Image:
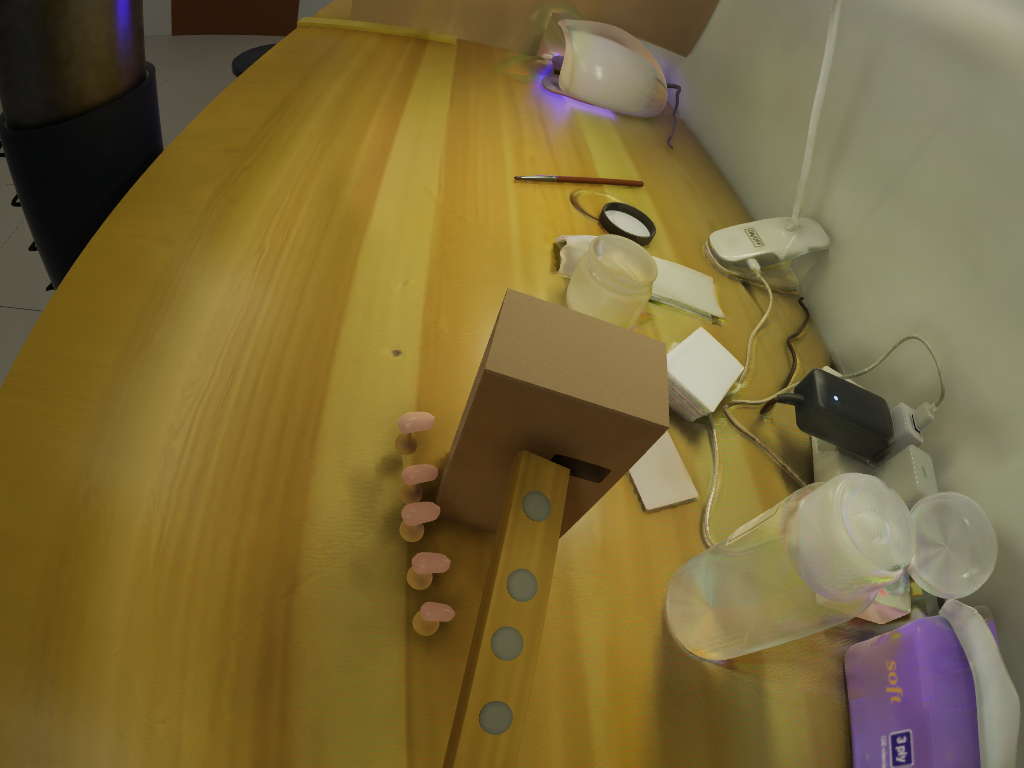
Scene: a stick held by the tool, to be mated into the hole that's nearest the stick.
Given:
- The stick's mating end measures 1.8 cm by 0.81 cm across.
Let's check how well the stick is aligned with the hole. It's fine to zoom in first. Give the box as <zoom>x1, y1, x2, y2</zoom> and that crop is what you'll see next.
<zoom>390, 390, 740, 740</zoom>
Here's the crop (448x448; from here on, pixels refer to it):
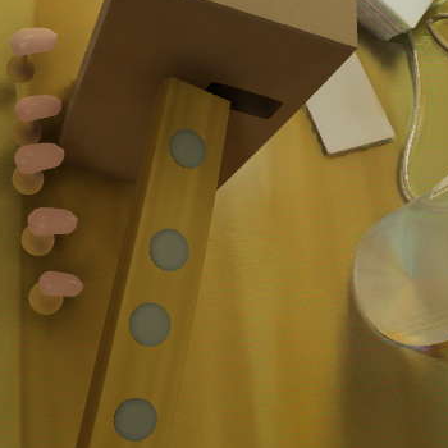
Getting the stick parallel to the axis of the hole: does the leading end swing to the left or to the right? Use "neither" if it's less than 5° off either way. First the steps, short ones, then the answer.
Leading end at (194, 93)
50 mm back along its center line: (156, 285)
If it were straight, that would be at (161, 283)
The difference has a component of 5.8 px to the left
At about 4.55 px/mm, that's 5.8 / 4.55 = 1.3 mm
Its back end leans asin(1.3 / 50) = 1° that way, so its leading end points to the right
Answer: neither
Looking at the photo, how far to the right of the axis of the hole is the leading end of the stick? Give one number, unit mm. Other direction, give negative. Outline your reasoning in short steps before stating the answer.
Leading end at (194, 93), hole at (241, 101)
Gap along the axis ≈ 5.2 mm
Pushed straight in, it lands at (197, 76)
Its miss has a component of 47.0 px to the left
Scale that way ≈ 3.78 px/mm
Offset = 47.0 / 3.78 = 12.4 mm
Answer: -12.4
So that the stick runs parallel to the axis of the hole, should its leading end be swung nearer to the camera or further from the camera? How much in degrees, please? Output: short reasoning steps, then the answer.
Leading end at (194, 93)
50 mm back along its center line: (156, 285)
If it were straight, that would be at (161, 283)
The difference has a component of 3.8 px further from the camera
At about 1.1 px/mm, that's 3.8 / 1.1 = 3.5 mm
Its back end leans asin(3.5 / 50) = 4° that way, so its leading end points nearer to the camera
Answer: 4° further
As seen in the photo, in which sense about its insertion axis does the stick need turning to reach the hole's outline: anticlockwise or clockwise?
anticlockwise
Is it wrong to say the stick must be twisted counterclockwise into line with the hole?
No
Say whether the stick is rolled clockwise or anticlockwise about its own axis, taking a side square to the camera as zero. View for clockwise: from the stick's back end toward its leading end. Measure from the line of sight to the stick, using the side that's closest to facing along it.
clockwise
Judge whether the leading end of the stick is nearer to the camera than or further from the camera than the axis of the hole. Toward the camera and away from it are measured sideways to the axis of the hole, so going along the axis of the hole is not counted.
nearer
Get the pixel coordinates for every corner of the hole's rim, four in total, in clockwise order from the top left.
(211, 80), (285, 101), (268, 119), (198, 100)
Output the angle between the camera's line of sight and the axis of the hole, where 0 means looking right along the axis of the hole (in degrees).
59
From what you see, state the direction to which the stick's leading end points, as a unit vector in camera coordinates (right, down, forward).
[0.19, -0.79, 0.58]
